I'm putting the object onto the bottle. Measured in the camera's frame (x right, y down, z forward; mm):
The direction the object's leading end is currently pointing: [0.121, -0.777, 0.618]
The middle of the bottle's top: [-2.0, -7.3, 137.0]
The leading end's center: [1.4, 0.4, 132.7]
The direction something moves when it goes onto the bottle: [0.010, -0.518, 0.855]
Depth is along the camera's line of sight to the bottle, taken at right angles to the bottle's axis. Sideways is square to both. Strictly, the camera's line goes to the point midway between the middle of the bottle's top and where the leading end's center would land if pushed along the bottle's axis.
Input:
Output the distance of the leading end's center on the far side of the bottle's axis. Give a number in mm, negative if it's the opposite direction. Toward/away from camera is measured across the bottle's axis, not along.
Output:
4.4

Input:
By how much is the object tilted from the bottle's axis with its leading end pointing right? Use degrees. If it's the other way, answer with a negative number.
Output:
6

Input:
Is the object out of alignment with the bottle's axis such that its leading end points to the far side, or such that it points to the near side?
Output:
near side

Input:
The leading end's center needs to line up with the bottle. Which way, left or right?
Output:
left
